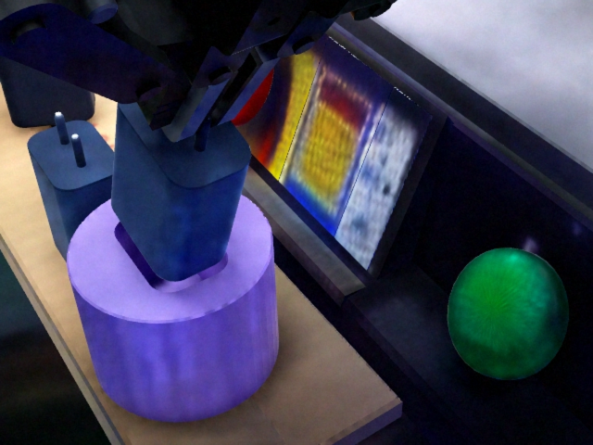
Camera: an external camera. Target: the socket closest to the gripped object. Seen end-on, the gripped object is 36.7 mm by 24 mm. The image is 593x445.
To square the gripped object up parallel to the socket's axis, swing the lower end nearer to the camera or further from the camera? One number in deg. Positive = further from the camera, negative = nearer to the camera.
-16
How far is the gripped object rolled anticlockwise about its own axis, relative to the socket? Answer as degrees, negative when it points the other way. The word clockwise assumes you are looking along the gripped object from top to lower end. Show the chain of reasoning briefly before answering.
Across its lower end, its midline runs from [132, 242] to [202, 211]
Matched to the socket, that would run from [131, 240] to [203, 213]
So it's rolled about 4° anticlockwise
=> 4
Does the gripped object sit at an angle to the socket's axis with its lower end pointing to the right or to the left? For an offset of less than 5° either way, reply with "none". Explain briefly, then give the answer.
Lower end at [168, 227]
30 mm back along its center line: [177, 167]
If it were straight, that would be at [155, 147]
The difference has a component of 18.8 px to the right
At about 3.67 px/mm, that's 18.8 / 3.67 = 5.1 mm
Its top leans asin(5.1 / 30) = 10° that way, so its lower end points to the left
=> left
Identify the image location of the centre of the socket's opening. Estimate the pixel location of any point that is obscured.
[170, 244]
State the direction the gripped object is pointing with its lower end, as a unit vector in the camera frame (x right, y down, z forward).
[-0.20, 0.55, 0.81]
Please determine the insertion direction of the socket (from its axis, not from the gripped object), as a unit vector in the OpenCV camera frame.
[0.02, 0.74, 0.67]
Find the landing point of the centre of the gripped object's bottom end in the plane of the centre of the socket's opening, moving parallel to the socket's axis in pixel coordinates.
[171, 245]
